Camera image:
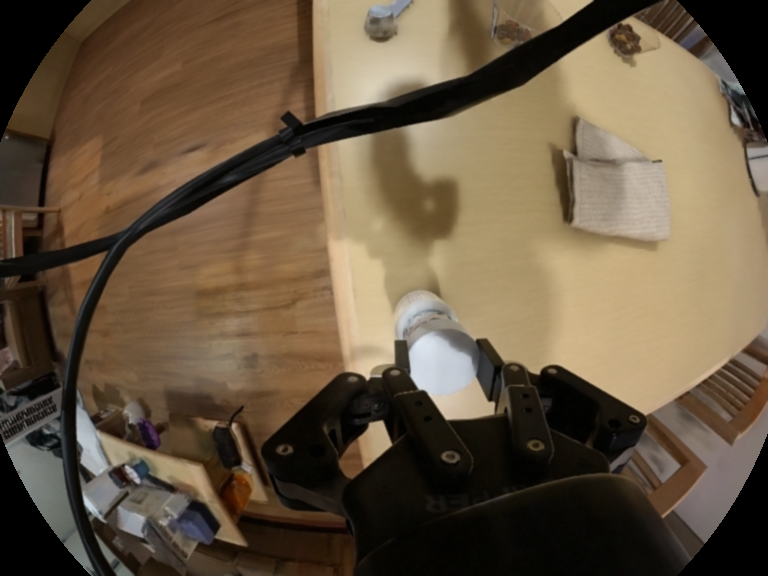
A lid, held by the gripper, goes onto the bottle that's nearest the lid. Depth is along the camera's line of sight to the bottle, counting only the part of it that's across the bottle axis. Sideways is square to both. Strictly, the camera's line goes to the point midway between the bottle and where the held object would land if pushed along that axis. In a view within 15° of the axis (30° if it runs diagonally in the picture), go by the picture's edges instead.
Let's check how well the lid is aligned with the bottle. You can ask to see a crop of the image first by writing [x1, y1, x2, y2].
[390, 300, 500, 410]
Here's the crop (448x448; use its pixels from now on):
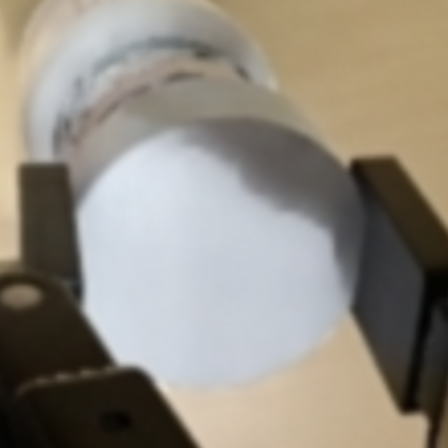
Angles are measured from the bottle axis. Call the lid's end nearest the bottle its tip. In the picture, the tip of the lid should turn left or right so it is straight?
left
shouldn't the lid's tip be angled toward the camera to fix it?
no
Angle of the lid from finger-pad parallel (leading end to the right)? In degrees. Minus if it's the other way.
0.4
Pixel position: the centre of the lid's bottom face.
(203, 211)
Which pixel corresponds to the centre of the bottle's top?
(188, 184)
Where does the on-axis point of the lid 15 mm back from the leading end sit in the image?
(217, 257)
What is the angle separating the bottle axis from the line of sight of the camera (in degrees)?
20.6 degrees
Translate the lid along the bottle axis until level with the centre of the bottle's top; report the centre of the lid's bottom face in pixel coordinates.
(189, 183)
